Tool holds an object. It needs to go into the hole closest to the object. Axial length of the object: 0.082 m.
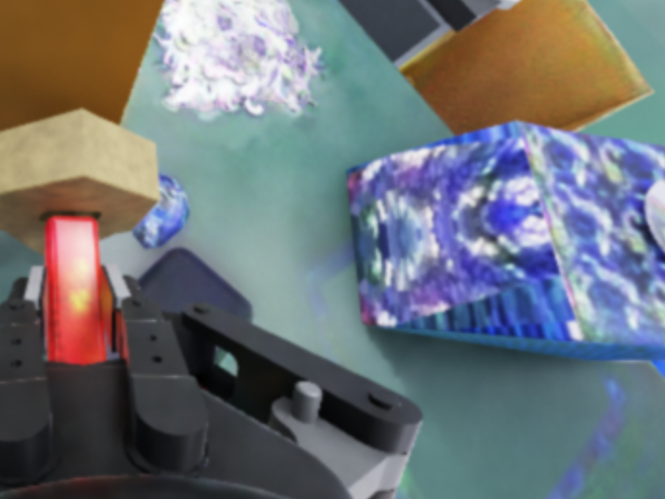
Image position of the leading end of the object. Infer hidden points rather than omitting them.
(70, 218)
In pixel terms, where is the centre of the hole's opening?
(70, 216)
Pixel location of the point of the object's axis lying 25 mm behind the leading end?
(73, 269)
